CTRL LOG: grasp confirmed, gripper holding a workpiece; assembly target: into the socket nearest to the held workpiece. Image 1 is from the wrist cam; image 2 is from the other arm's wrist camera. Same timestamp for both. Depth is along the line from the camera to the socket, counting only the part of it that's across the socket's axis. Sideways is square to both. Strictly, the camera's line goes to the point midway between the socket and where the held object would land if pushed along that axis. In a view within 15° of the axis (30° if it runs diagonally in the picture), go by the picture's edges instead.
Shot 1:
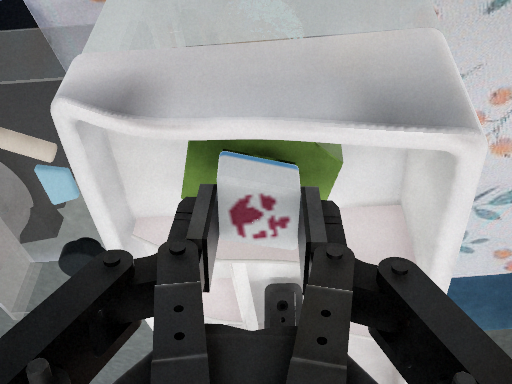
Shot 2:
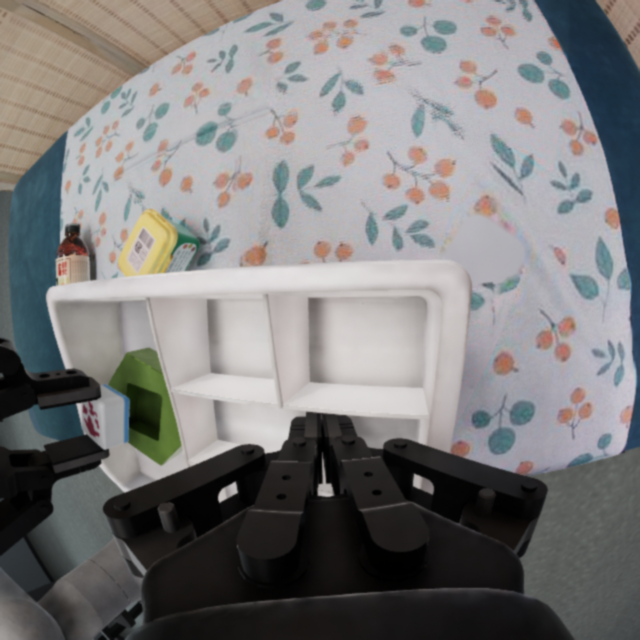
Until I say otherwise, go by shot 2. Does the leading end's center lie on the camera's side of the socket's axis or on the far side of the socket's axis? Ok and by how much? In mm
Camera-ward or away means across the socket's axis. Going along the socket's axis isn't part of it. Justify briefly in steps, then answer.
Shot 2: leading end at (117, 412), socket at (141, 411)
Shot 1: leading end at (259, 186), socket at (258, 182)
Let g be the gap along the axis, d the offset away from shot 2's camera, and s the offset downward in shot 2
s ≈ -5.3 mm
In shot 2 it looks 14.7 mm out along the axis: 0.79 g + 0.61 d + 0.01 s = 14.7
In shot 1 it looks 1.6 mm out along the axis: 0.72 g - 0.6 d + 0.36 s = 1.6
Solving: g = 12.0 mm, d = 8.6 mm
Answer: Far side, 8.6 mm

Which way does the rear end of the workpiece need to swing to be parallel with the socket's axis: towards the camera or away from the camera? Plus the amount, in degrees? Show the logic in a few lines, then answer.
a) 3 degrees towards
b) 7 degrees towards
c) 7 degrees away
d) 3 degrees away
Leading end at (117, 412)
10 mm back along its center line: (103, 415)
If it were straight, that would be at (104, 416)
The difference has a component of 1.0 px away from the camera
At about 0.82 px/mm, that's 1.0 / 0.82 = 1.2 mm
Its rear end leans asin(1.2 / 10) = 7° that way, so its leading end points towards the camera
Answer: b

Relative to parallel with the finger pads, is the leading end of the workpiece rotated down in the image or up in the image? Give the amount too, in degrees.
Down, 2 degrees

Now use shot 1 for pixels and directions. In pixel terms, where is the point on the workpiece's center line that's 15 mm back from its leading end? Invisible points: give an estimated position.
(259, 210)

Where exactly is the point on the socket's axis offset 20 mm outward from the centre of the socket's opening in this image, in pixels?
(257, 217)

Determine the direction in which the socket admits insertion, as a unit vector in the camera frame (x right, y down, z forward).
[0.03, -0.73, 0.68]

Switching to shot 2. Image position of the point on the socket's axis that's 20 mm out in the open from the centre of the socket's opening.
(117, 421)

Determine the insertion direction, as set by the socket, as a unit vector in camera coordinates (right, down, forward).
[0.28, -0.09, 0.95]

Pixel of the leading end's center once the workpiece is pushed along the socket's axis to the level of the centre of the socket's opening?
(131, 406)

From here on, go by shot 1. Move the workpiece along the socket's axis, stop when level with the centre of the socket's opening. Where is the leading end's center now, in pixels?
(259, 165)

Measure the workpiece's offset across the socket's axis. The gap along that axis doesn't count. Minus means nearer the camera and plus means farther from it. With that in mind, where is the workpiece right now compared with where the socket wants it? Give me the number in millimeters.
-10.0 mm
